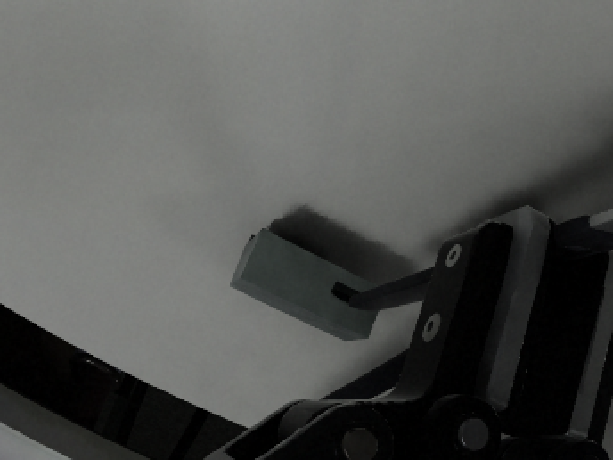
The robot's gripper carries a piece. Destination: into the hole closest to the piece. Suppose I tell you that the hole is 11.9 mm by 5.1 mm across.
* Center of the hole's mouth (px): (349,295)
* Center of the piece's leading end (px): (361,304)
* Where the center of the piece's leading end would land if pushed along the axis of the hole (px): (352,307)

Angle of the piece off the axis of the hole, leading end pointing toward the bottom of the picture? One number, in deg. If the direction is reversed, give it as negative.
0.0

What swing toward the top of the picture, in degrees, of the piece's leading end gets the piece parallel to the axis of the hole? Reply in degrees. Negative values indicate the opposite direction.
0.0

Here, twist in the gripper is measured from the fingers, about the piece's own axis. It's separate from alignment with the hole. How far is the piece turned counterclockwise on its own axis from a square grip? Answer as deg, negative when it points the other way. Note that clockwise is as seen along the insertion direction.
15.6

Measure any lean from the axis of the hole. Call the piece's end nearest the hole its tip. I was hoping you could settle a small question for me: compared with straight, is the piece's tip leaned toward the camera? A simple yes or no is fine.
Yes

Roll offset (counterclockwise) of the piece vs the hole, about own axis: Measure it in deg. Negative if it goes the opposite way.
16.3

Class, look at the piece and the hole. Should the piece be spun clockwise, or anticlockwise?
clockwise
